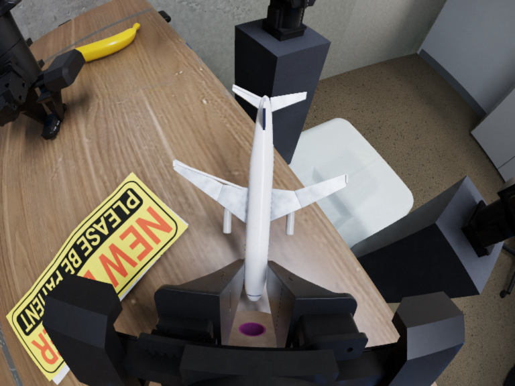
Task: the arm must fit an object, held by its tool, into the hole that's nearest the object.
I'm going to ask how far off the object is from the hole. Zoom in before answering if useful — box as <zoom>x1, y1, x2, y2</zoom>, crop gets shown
<zoom>180, 220, 320, 360</zoom>
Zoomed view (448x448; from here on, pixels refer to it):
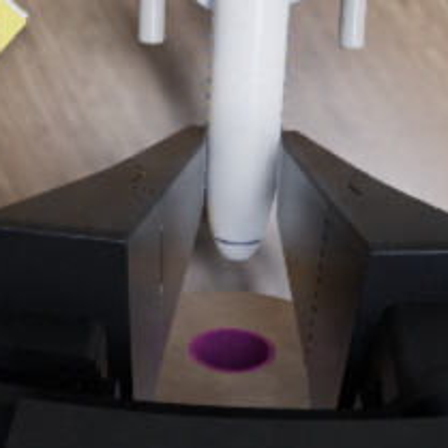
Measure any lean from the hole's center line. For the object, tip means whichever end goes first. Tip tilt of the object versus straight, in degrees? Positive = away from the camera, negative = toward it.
-3°
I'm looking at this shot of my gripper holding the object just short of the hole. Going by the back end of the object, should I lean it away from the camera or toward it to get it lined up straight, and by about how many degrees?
Toward the camera, 3°
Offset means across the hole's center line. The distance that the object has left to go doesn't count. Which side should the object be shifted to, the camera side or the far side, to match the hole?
The far side, 2.8 mm.
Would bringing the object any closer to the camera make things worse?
Yes
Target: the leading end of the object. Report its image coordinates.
(235, 260)
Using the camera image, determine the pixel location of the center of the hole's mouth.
(231, 349)
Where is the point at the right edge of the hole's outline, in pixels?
(270, 351)
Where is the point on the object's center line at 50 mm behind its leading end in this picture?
(246, 37)
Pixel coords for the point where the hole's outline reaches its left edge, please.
(193, 347)
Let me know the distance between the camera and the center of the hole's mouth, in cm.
19.4 cm
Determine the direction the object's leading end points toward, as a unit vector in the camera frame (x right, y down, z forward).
[-0.05, 1.00, -0.03]
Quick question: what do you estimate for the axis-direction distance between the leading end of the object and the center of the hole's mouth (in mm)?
25.8 mm
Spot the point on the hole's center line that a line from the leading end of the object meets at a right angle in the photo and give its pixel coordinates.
(237, 255)
